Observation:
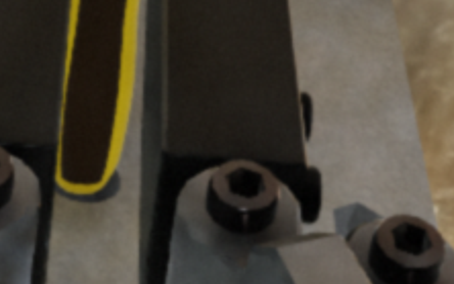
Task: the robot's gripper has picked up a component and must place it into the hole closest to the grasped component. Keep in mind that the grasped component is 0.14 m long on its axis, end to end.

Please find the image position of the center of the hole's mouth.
(81, 176)
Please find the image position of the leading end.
(79, 186)
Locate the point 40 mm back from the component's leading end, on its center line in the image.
(101, 7)
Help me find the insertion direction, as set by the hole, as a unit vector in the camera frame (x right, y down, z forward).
[-0.25, 0.79, 0.56]
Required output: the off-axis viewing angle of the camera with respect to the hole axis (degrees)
45°
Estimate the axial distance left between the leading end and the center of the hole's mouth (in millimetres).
1 mm
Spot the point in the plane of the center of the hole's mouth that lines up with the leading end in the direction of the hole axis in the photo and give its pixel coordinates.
(77, 192)
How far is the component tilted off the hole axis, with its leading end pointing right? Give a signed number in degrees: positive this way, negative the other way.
6
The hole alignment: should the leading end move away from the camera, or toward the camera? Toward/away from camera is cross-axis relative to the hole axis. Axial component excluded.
Away
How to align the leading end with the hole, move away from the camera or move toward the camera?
Away
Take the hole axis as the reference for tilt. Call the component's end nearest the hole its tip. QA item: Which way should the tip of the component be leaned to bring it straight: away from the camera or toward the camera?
The tip should be leaned 9° toward the camera.
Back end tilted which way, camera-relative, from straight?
Toward the camera.
